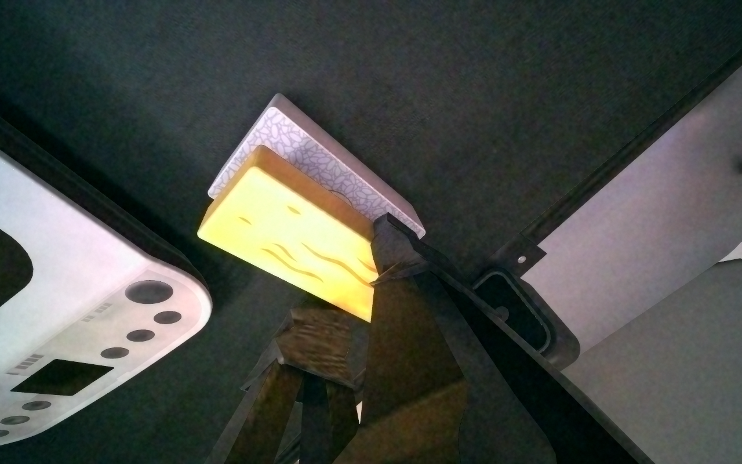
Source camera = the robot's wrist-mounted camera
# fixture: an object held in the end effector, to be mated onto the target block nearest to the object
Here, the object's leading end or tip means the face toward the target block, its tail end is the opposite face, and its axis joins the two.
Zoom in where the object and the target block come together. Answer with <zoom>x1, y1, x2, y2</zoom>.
<zoom>200, 60, 540, 400</zoom>
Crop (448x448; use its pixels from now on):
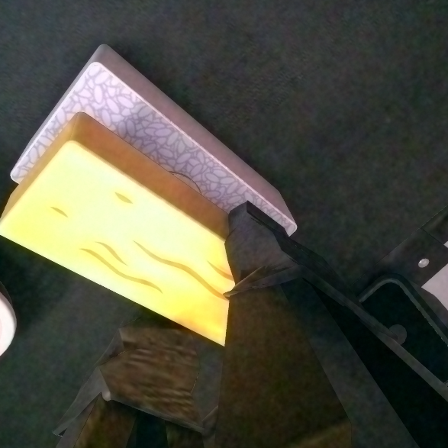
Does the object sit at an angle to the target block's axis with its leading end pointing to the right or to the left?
Right
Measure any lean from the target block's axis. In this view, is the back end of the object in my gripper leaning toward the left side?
Yes
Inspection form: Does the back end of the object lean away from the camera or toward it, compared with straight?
The back end leans 8.4° away from the camera.
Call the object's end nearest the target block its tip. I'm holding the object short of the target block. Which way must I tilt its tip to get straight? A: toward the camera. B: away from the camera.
B
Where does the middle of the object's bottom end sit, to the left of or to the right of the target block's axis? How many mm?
5.8 mm right
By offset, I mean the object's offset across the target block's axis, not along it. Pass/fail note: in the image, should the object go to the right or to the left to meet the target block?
To the left
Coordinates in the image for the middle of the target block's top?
(167, 205)
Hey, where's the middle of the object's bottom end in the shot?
(197, 250)
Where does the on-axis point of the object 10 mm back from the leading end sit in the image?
(198, 284)
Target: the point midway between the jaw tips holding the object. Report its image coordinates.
(211, 260)
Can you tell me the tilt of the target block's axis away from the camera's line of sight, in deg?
29.7
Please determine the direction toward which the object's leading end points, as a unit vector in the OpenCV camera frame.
[-0.07, -0.66, 0.75]
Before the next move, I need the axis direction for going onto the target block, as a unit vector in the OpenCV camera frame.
[-0.14, -0.53, 0.83]
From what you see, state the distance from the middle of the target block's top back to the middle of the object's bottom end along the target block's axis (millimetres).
21.2
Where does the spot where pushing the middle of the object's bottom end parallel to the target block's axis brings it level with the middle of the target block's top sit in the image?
(189, 203)
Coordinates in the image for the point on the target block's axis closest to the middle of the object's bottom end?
(170, 252)
